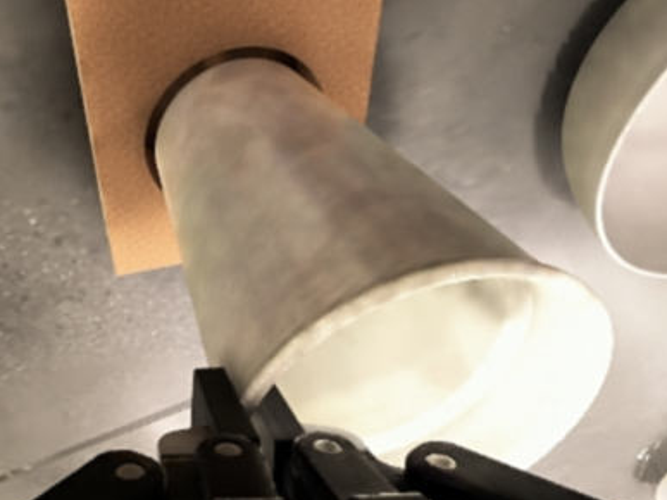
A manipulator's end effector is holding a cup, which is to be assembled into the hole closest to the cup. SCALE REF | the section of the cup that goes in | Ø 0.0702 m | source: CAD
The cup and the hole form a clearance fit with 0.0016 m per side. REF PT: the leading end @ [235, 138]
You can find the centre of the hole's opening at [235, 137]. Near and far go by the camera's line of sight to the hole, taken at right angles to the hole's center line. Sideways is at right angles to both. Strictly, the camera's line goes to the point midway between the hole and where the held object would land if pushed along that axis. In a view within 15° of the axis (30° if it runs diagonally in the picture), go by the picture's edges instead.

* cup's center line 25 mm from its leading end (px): [255, 169]
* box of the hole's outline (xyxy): [144, 47, 325, 212]
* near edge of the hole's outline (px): [197, 62]
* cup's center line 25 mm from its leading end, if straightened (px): [253, 173]
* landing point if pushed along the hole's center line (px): [233, 135]
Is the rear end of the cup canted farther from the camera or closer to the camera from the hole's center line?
closer
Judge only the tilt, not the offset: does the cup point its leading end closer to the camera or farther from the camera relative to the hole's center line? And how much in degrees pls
3.1 degrees farther
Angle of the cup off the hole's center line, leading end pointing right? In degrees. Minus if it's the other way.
-2.9
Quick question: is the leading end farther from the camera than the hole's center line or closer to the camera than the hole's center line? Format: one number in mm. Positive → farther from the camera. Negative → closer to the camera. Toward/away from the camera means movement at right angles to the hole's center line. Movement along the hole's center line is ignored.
-1
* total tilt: 4.2 degrees
